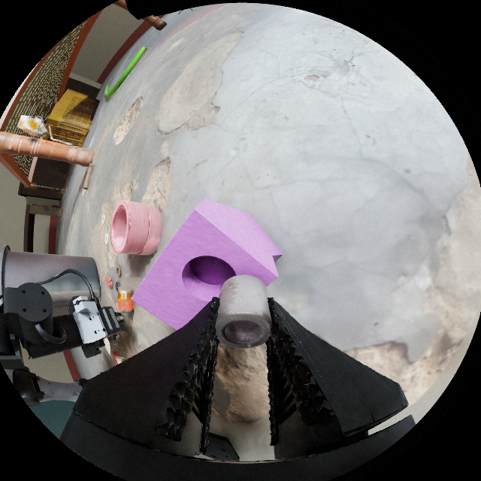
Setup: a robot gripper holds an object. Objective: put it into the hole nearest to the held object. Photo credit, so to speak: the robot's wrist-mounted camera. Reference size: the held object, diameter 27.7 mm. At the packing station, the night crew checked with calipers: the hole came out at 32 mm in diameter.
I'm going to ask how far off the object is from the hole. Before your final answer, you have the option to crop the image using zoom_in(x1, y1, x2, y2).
zoom_in(110, 210, 330, 430)
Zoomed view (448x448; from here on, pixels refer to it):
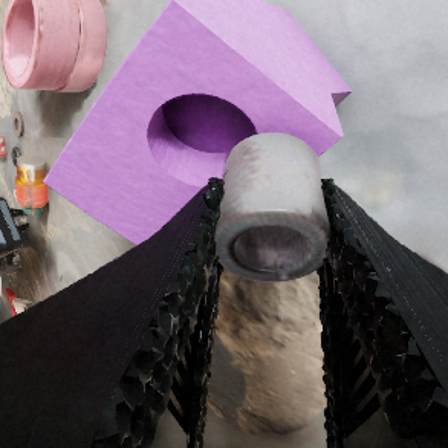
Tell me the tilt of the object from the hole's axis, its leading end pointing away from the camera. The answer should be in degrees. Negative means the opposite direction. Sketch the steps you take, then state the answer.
Leading end at [272, 170]
20 mm back along its center line: [272, 222]
If it were straight, that would be at [272, 221]
The difference has a component of 0.8 px away from the camera
At about 2.78 px/mm, that's 0.8 / 2.78 = 0.3 mm
Its rear end leans asin(0.3 / 20) = 1° that way, so its leading end points toward the camera
Answer: -1
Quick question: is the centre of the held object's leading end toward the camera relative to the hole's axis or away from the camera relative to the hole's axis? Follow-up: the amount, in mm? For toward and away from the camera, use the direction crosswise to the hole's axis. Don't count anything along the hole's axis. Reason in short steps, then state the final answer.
Leading end at [272, 170], hole at [202, 144]
Gap along the axis ≈ 1.1 mm
Pushed straight in, it lands at [272, 168]
Its miss has a component of 15.4 px away from the camera
Scale that way ≈ 2.79 px/mm
Offset = 15.4 / 2.79 = 5.5 mm
Answer: away, 5.5 mm
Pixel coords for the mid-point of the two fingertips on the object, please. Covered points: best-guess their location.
[272, 199]
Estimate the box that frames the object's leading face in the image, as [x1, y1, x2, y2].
[223, 131, 320, 204]
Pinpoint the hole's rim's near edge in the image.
[205, 93]
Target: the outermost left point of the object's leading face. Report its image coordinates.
[223, 165]
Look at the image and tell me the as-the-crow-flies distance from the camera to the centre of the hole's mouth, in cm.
10.7 cm
